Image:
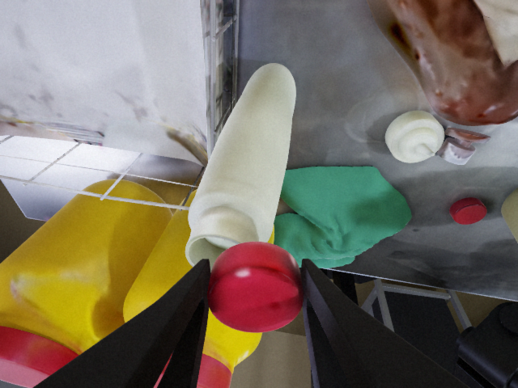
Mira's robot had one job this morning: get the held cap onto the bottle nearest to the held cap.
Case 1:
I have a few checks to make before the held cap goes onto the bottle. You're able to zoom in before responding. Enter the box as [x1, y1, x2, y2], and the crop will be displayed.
[150, 130, 370, 350]
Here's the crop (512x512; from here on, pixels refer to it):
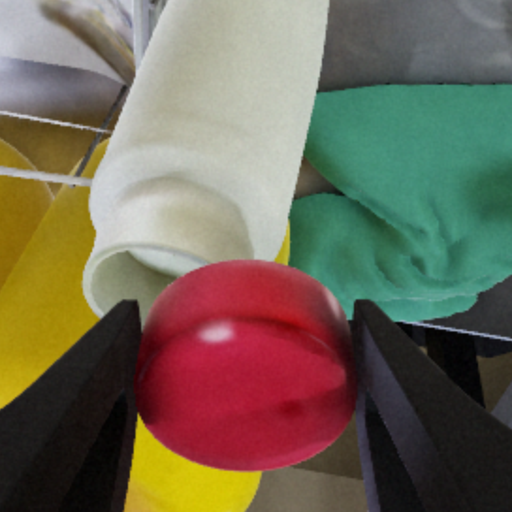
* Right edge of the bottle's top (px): (242, 319)
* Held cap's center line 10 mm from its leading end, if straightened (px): (238, 391)
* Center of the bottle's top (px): (161, 300)
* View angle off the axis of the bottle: 54.8°
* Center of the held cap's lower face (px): (246, 341)

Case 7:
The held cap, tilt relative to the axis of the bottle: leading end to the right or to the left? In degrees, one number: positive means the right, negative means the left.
-5.3

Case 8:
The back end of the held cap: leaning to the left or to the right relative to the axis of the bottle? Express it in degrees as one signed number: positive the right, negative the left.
5.3
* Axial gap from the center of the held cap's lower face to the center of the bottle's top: 0.70 cm
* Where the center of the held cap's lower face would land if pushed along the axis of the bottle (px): (252, 310)

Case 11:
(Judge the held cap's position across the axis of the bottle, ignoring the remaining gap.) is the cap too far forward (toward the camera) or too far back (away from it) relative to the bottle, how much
too far forward, 3.8 mm

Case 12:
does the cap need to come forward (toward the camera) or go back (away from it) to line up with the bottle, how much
back, 3.8 mm

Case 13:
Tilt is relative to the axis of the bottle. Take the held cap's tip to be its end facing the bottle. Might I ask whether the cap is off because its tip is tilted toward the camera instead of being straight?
No

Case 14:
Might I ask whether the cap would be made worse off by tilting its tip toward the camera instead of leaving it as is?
No
